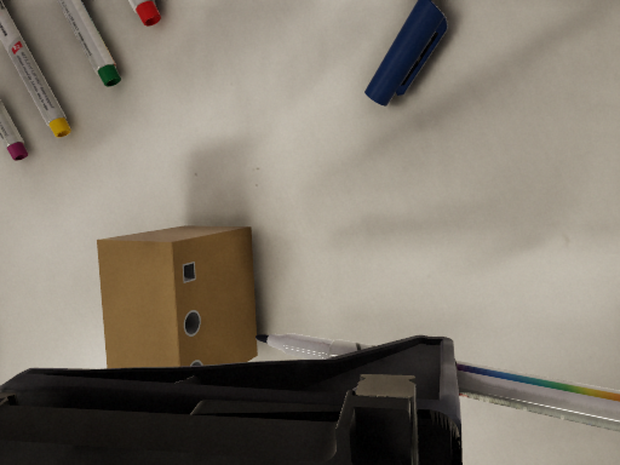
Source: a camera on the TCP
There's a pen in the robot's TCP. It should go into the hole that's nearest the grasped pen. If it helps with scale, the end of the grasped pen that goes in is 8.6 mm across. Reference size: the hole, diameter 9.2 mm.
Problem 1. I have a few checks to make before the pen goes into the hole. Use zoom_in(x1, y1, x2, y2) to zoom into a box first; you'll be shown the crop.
zoom_in(170, 230, 360, 420)
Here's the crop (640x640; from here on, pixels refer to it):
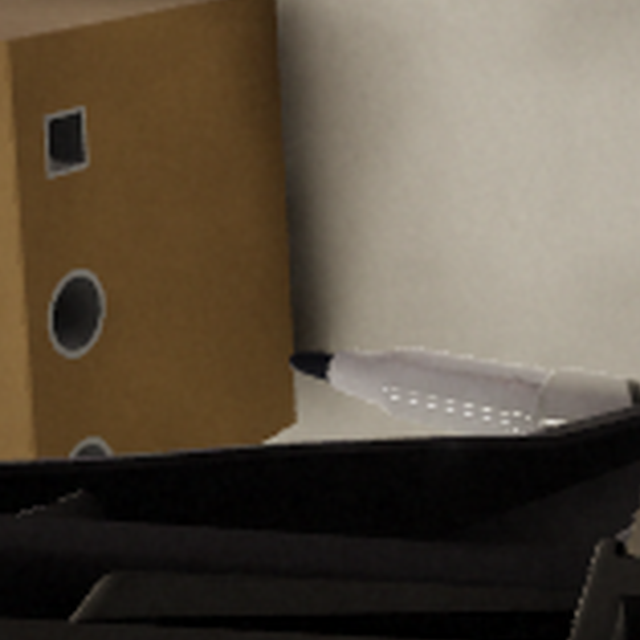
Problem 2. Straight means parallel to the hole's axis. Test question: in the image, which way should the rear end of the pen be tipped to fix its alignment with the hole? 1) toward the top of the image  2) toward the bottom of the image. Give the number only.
1
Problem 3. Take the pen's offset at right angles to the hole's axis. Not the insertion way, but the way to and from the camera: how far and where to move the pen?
1.3 mm closer to the camera
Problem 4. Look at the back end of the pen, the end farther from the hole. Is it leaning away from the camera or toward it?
Toward it
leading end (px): (291, 359)
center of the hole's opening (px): (77, 313)
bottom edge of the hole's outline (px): (71, 351)
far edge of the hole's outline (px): (99, 316)
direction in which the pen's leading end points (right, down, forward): [-0.84, -0.06, 0.54]
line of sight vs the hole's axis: 52°
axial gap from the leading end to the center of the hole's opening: 31.0 mm
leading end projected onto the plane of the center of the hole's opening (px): (80, 333)
